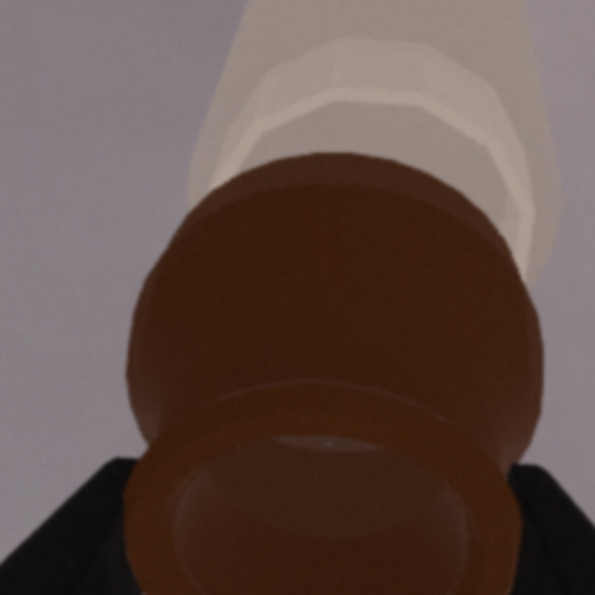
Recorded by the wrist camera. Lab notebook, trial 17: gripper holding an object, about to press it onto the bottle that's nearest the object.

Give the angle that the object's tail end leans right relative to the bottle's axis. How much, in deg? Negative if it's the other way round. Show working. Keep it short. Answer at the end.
Leading end at (338, 313)
30 mm back along its center line: (321, 524)
If it were straight, that would be at (316, 518)
The difference has a component of 5.5 px right
At about 11.94 px/mm, that's 5.5 / 11.94 = 0.5 mm
Its tail end leans asin(0.5 / 30) = 1° that way, so its leading end points left
=> +1

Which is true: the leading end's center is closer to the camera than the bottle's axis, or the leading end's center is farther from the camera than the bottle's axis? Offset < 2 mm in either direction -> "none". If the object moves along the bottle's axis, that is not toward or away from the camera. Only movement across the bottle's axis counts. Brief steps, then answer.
Leading end at (338, 313), bottle at (368, 236)
Gap along the axis ≈ 4.9 mm
Pushed straight on, it lands at (341, 288)
Its miss has a component of 54.3 px farther from the camera
Scale that way ≈ 7.9 px/mm
Offset = 54.3 / 7.9 = 6.9 mm
=> Farther

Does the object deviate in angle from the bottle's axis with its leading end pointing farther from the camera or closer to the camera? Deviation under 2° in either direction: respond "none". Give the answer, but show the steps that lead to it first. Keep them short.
If it were straight, the object would be seen about 35° from end-on
It's seen about 36° from end-on
Its tail end leans 36 - 35 = 1° farther from the camera, so its leading end points closer to the camera
=> none

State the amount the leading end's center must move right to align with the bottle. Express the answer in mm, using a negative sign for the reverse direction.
+2.4

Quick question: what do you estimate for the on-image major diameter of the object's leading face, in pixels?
367

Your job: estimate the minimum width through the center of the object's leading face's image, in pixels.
297

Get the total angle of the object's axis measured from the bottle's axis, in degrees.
2
